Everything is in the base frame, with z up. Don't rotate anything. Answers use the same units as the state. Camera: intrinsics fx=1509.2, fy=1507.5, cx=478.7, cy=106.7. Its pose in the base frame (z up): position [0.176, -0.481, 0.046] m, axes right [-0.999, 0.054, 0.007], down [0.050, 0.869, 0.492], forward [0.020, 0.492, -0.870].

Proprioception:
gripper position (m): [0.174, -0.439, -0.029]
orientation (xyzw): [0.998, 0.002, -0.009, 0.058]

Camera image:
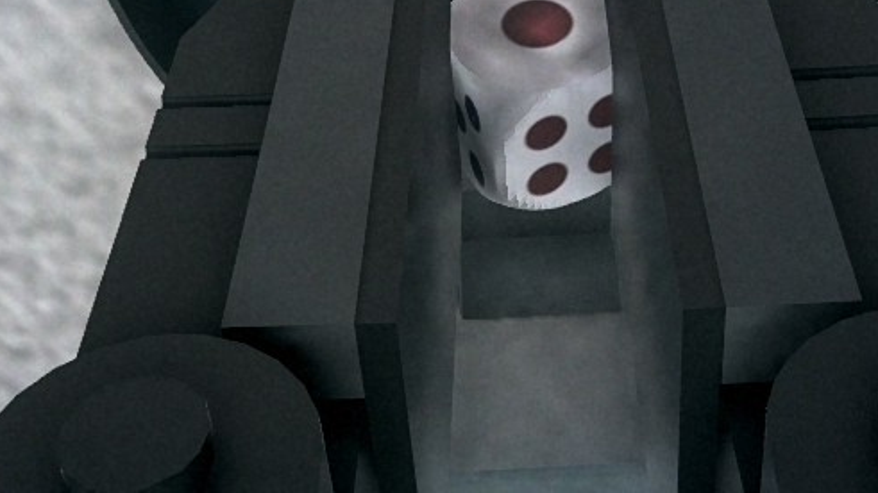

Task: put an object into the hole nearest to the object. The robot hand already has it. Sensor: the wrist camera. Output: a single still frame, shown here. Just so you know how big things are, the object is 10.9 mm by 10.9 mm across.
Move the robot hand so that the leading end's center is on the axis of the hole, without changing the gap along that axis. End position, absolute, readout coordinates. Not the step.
[0.174, -0.441, -0.036]

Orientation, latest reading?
[0.998, 0.002, -0.009, 0.058]
